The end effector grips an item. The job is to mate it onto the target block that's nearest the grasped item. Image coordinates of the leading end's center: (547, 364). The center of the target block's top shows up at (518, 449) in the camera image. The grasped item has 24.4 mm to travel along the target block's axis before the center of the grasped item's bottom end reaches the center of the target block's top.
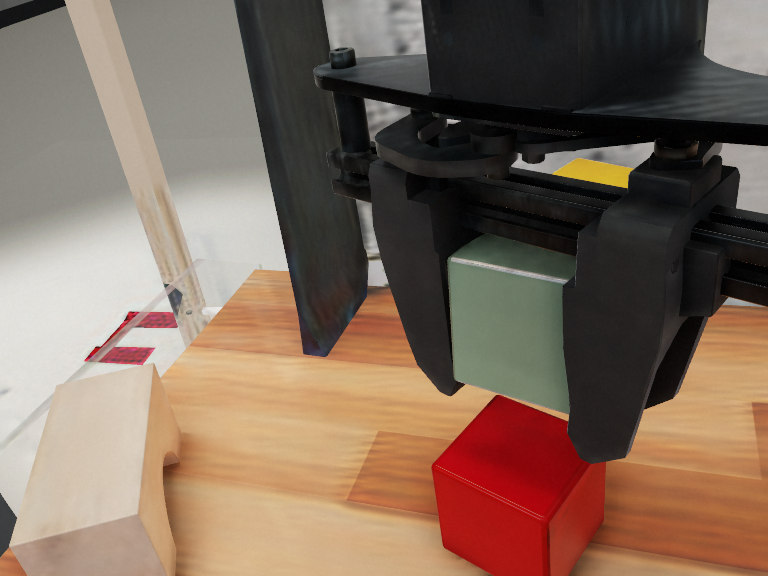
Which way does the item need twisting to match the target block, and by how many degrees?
Clockwise, 5°
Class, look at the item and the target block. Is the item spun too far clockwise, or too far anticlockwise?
anticlockwise
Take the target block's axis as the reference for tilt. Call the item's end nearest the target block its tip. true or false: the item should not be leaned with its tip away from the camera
false
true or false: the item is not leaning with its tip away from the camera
true
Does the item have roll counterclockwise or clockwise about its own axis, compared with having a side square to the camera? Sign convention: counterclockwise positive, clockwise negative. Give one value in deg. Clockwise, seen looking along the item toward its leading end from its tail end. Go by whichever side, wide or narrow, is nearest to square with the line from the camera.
-22
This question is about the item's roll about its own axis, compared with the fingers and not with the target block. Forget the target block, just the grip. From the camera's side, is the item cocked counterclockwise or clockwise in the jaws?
counterclockwise
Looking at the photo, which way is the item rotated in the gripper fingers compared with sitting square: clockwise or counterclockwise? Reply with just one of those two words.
counterclockwise
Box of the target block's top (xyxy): [427, 391, 608, 521]
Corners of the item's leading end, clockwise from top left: (513, 318), (639, 347), (590, 422), (452, 381)
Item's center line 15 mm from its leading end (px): (548, 301)
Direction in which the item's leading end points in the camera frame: [0.09, 0.89, 0.45]
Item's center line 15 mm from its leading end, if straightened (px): (546, 305)
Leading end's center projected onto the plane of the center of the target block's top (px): (549, 448)
